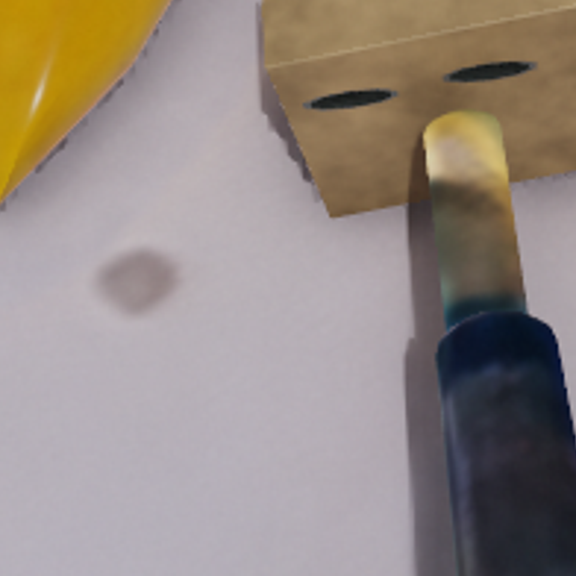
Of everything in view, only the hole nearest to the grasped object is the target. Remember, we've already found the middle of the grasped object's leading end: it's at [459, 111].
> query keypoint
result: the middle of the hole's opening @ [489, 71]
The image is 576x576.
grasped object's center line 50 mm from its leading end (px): [490, 337]
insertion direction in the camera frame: [-0.14, -0.75, 0.65]
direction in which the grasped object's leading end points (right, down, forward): [-0.13, -0.63, 0.76]
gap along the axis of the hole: 6.0 mm
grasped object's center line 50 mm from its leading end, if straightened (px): [495, 368]
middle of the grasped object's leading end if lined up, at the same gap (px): [493, 98]

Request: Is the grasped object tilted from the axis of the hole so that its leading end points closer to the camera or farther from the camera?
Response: farther

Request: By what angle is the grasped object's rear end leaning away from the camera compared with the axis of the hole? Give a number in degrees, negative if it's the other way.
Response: -9

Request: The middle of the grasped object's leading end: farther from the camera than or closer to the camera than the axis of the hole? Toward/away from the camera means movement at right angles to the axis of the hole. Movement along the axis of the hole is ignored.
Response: farther

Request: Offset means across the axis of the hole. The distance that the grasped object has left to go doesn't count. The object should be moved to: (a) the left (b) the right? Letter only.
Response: b
